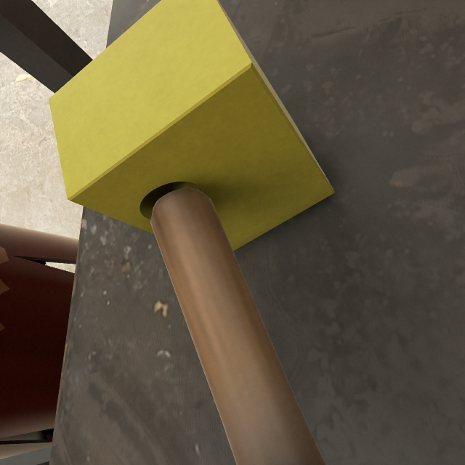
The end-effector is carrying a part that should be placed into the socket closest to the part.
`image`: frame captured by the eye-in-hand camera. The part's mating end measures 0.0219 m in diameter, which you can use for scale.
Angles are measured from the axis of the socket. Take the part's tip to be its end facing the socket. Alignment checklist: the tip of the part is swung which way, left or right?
left
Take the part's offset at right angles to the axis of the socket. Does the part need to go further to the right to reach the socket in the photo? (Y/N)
N
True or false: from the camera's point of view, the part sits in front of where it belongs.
True
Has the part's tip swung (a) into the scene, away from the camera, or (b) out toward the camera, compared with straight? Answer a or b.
b
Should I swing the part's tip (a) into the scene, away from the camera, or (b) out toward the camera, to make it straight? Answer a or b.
a
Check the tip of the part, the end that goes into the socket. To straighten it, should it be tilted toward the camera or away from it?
Away from it
